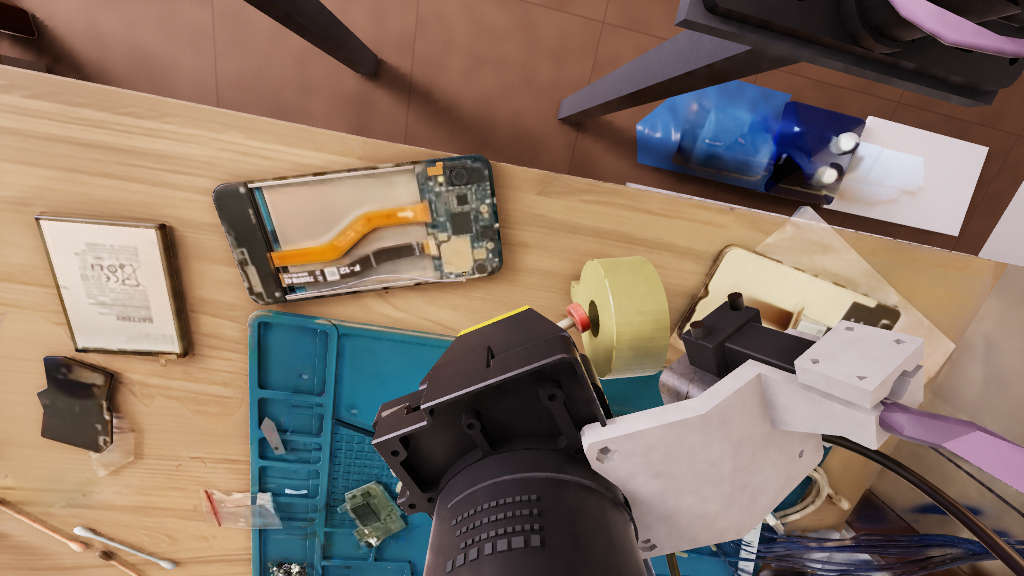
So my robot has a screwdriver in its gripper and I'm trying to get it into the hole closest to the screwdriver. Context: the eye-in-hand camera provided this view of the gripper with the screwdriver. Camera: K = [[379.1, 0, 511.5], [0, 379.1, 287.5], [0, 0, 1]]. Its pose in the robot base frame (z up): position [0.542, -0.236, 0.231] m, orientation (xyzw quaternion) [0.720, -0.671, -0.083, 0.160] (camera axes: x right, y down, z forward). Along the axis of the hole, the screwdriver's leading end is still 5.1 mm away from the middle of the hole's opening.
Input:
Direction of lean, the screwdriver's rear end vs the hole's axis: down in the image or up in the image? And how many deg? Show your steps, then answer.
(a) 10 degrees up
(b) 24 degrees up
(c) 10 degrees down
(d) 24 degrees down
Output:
Leading end at (583, 315)
10 mm back along its center line: (567, 323)
If it were straight, that would be at (565, 316)
The difference has a component of 7.5 px down in the image
At about 1.89 px/mm, that's 7.5 / 1.89 = 4.0 mm
Its rear end leans asin(4.0 / 10) = 24° that way, so its leading end points up in the image
So: d

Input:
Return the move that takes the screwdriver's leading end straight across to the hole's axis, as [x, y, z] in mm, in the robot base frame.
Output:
[-2.1, -0.3, 1.0]

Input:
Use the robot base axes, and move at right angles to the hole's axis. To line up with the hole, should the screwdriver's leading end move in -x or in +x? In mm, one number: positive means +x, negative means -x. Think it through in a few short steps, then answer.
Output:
Move down in the image ≈ 2.4 mm, along [-0.89, -0.12, 0.43]
Move away from the camera ≈ 0.0 mm, along [-0.43, -0.06, -0.90]
x: 2.4 × -0.89 + 0.0 × -0.43 = -2.1 mm
So: -2.1

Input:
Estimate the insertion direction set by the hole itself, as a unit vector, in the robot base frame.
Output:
[0.13, -0.99, 0.00]

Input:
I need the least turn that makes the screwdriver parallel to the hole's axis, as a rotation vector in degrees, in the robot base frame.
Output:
[-9, -1, -21]
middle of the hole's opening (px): (593, 318)
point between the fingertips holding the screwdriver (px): (518, 343)
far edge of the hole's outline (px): (588, 319)
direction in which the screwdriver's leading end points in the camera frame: [0.88, -0.46, 0.09]
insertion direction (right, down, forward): [0.99, -0.07, 0.08]
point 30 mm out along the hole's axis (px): (538, 323)
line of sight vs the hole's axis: 74 degrees
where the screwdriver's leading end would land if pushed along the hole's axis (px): (593, 314)
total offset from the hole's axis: 2.4 mm
